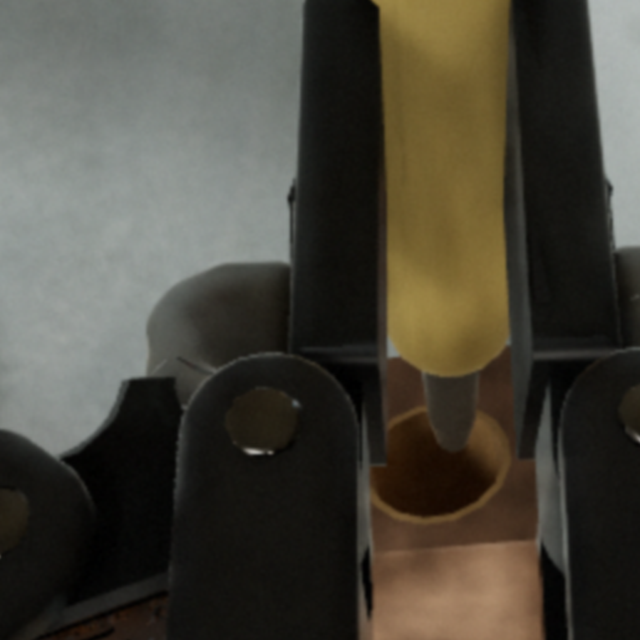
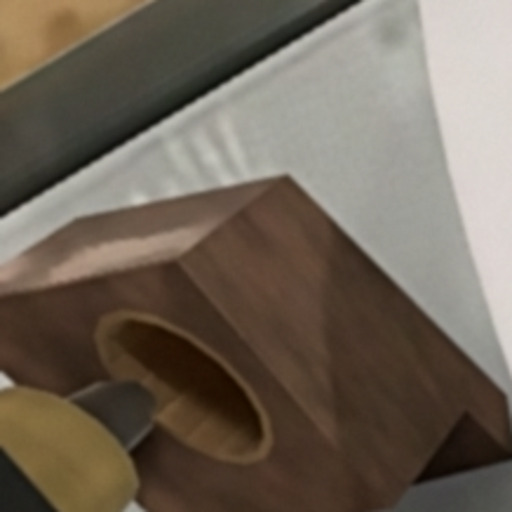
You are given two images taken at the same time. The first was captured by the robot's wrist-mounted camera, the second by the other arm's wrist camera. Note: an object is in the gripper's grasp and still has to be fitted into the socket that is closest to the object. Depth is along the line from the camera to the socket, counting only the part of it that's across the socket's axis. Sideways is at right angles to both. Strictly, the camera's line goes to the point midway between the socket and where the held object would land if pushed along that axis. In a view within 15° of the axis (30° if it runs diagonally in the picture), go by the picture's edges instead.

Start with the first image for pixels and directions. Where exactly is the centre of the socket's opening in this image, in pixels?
(435, 461)
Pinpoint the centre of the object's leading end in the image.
(453, 441)
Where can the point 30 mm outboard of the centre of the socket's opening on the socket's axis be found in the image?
(389, 291)
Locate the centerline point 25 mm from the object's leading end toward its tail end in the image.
(448, 294)
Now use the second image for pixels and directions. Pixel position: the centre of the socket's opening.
(187, 390)
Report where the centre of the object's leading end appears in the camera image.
(142, 393)
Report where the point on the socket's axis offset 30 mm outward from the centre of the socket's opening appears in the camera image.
(108, 463)
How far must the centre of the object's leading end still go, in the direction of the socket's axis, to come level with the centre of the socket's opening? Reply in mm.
5.5 mm
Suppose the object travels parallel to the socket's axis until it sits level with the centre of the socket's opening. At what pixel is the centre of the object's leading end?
(156, 381)
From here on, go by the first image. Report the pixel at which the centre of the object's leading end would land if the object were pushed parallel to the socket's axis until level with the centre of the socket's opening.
(460, 469)
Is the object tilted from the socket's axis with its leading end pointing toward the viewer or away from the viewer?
away
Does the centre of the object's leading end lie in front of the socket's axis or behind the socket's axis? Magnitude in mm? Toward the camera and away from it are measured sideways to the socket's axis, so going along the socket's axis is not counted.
2.3 mm in front
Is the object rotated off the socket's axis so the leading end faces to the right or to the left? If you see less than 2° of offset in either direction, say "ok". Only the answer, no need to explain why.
left
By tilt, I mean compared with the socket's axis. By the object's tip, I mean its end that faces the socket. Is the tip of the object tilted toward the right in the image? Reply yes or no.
no
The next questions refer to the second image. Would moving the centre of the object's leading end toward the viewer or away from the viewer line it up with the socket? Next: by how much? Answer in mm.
2.6 mm toward
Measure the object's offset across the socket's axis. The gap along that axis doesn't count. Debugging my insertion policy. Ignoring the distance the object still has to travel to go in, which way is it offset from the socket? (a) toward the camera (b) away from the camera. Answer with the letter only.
b
